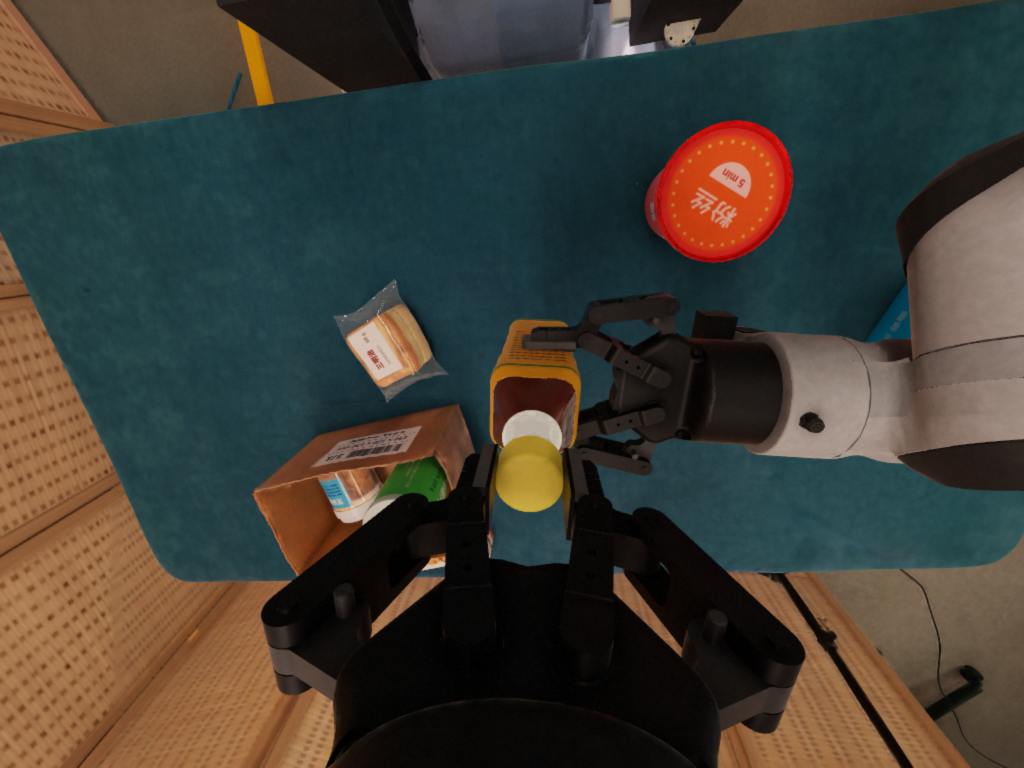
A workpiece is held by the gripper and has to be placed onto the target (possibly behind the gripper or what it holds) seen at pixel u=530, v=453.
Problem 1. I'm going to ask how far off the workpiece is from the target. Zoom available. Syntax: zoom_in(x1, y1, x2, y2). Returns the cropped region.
zoom_in(480, 400, 580, 500)
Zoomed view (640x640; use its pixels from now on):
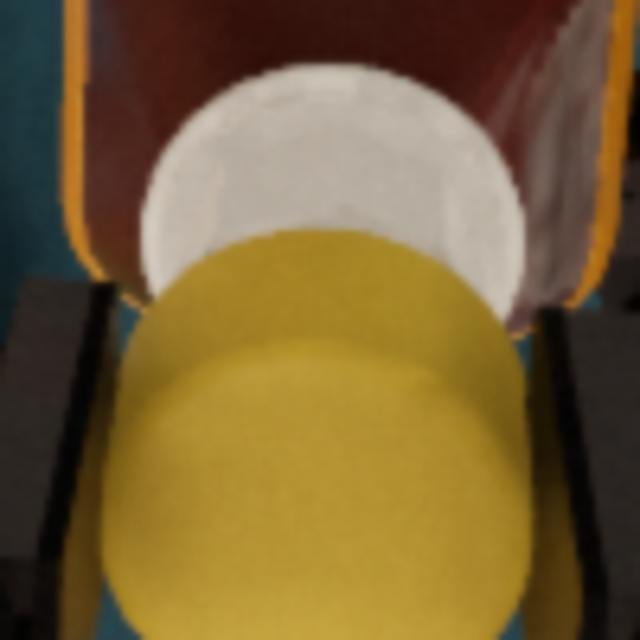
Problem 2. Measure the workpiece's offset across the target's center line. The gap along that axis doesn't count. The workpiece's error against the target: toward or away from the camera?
Toward
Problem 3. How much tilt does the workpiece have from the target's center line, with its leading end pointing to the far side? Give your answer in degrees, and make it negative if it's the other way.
0
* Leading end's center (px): (321, 410)
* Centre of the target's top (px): (324, 345)
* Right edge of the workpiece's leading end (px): (529, 425)
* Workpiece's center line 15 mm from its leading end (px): (314, 524)
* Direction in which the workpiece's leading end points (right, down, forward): [0.07, -0.35, 0.93]
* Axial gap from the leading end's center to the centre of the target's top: 13.2 mm
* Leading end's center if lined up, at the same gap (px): (319, 433)
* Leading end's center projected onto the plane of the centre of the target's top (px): (327, 322)
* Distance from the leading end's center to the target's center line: 2.0 mm
